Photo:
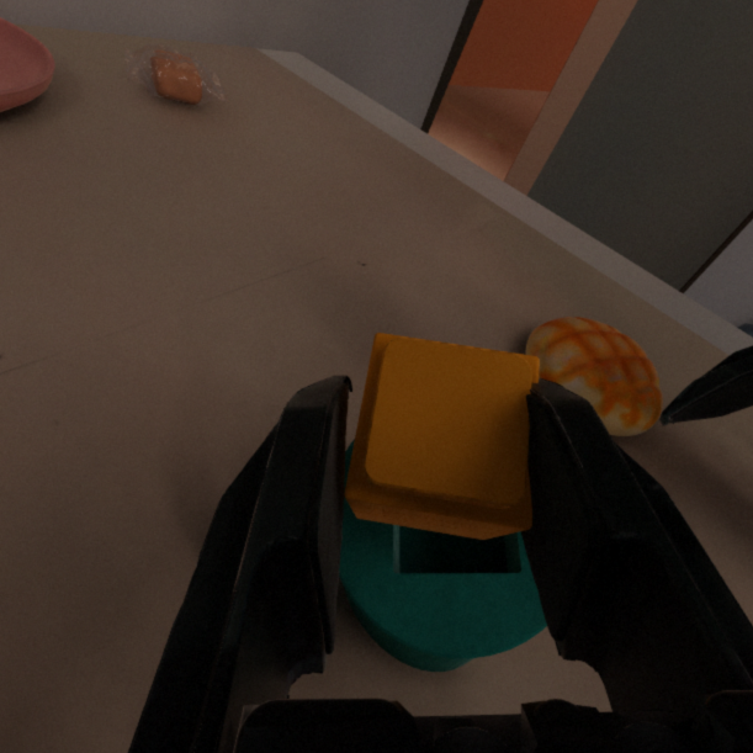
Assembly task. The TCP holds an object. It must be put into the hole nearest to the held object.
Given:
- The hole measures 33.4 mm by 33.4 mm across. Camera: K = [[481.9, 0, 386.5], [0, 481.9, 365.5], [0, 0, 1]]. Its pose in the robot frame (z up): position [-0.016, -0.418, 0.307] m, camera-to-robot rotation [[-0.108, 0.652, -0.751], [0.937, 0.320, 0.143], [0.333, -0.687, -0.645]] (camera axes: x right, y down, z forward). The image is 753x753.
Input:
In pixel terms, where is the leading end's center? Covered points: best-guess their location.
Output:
[428, 463]

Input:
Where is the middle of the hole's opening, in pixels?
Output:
[453, 508]

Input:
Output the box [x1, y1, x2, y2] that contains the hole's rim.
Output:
[393, 449, 521, 573]

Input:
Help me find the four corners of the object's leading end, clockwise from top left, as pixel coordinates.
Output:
[377, 394], [496, 413], [486, 540], [354, 518]

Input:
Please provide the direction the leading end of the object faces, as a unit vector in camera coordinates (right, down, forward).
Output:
[-0.01, 0.38, 0.93]

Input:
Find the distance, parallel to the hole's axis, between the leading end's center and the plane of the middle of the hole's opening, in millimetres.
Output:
Unclear from nearly end-on: probably 9 to 24 mm. A side view would help.

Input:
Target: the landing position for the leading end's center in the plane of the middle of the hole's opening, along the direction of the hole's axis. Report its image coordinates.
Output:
[429, 483]

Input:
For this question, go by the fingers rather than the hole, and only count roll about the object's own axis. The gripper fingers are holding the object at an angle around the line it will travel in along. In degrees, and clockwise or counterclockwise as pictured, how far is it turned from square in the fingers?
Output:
9 degrees, clockwise

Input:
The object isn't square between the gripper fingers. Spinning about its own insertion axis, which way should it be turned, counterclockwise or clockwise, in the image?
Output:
counterclockwise

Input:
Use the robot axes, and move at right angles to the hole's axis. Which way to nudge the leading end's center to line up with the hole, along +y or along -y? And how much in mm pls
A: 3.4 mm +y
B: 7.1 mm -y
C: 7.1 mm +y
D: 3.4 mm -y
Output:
C

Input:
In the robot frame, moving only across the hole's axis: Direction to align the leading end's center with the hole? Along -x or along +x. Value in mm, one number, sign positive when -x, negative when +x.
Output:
-6.1

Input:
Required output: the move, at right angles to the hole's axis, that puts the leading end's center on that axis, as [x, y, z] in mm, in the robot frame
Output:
[6.1, 7.1, 0.6]

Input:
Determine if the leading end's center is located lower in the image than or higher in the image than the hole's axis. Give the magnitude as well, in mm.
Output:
7.0 mm higher

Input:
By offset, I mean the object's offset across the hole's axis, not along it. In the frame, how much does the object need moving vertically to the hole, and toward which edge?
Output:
7.0 mm, toward the bottom edge

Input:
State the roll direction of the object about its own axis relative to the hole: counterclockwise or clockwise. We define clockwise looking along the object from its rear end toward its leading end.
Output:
Clockwise

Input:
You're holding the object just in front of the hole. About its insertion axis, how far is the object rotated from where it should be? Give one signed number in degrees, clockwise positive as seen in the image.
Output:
+9°

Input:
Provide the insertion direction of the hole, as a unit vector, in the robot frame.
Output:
[-0.35, 0.36, -0.86]

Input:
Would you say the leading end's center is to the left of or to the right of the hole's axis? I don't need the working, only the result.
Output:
Left

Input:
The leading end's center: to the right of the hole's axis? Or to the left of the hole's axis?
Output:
Left

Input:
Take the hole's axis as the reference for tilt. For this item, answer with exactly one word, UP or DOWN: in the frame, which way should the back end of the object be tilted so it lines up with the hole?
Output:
UP
